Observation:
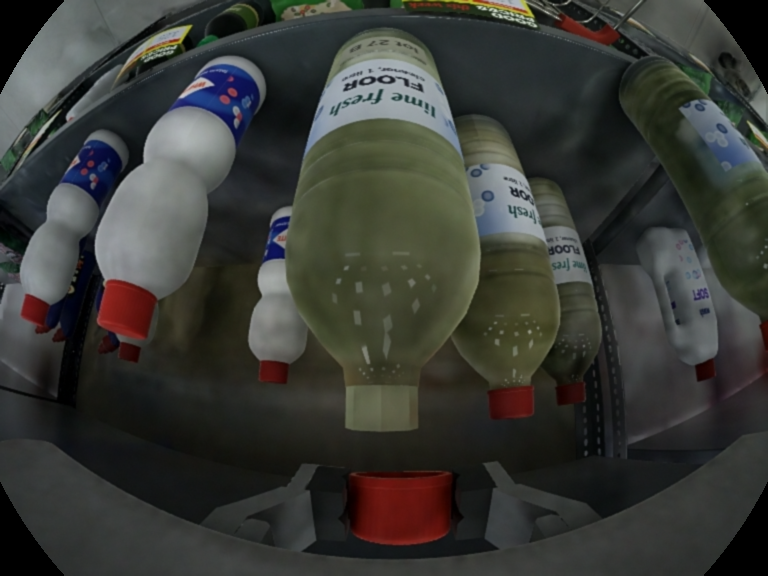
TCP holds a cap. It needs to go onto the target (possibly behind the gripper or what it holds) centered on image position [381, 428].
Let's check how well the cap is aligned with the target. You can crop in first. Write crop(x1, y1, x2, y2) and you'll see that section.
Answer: crop(300, 326, 550, 576)
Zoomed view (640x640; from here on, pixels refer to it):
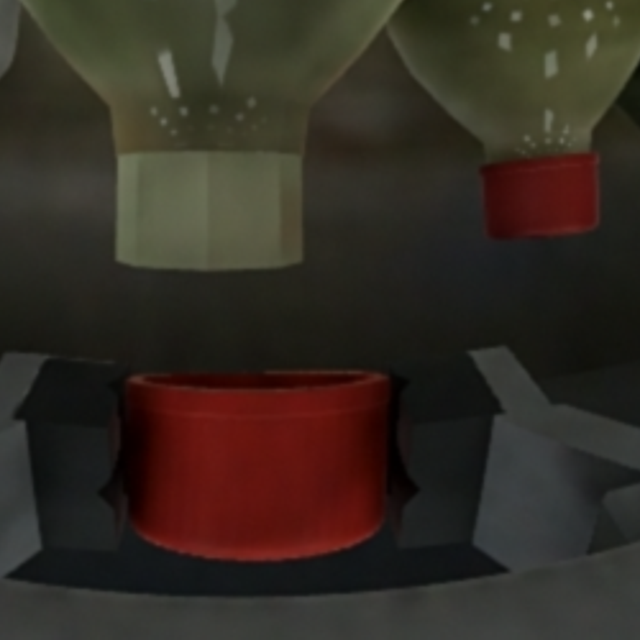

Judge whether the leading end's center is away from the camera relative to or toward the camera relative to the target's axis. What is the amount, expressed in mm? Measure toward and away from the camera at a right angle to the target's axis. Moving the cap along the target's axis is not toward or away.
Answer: Unclear from this view: probably between 33 mm toward and 12 mm toward. I'd look again from closer, or from another side.

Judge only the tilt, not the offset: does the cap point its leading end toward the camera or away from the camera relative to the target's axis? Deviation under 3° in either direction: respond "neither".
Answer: Away

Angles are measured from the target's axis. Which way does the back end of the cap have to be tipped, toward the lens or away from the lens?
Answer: Away from the lens

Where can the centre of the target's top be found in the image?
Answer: (208, 263)

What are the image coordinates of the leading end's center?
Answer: (257, 380)

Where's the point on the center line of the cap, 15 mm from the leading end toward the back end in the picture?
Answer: (257, 498)

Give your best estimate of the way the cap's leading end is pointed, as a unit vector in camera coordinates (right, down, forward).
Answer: [0.01, -0.85, 0.53]

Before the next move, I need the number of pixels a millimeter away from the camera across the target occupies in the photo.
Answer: 0.5

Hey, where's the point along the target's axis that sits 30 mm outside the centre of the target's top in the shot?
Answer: (207, 465)

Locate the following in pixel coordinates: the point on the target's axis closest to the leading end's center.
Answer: (207, 355)

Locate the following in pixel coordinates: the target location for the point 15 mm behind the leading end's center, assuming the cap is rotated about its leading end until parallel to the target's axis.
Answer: (257, 493)

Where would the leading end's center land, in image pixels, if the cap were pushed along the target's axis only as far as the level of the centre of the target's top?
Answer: (257, 272)

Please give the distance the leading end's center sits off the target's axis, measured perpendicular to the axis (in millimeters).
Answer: 17 mm
